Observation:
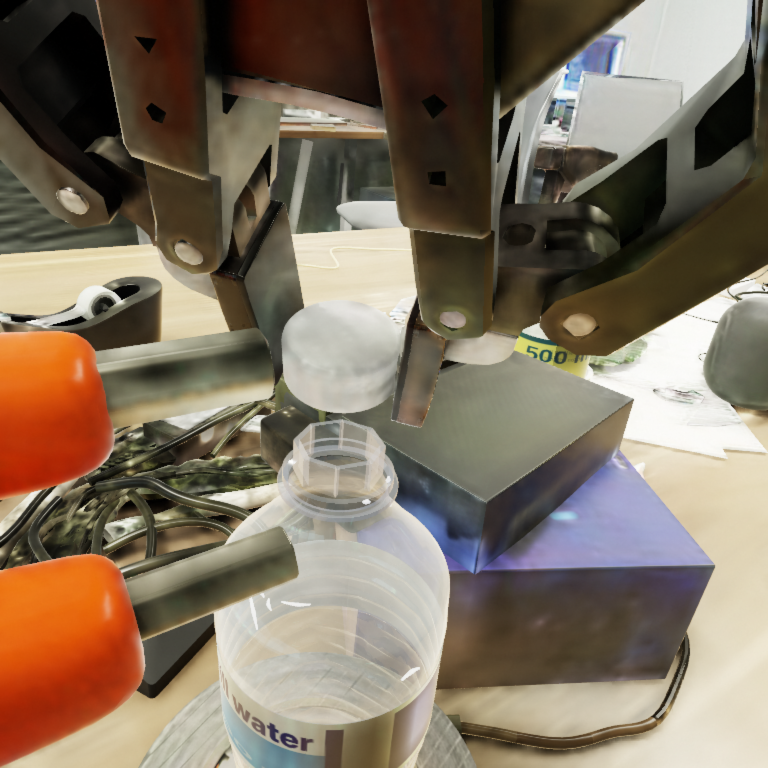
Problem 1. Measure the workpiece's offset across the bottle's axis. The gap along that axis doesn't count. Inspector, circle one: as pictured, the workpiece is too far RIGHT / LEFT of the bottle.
Left
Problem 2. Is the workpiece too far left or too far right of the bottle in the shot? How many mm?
Left, 1 mm
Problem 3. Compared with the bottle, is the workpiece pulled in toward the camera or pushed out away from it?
Pushed out
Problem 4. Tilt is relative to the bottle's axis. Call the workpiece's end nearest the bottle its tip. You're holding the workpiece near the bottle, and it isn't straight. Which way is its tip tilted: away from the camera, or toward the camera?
away
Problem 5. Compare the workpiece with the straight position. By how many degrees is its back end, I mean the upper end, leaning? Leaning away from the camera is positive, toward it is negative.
-16°
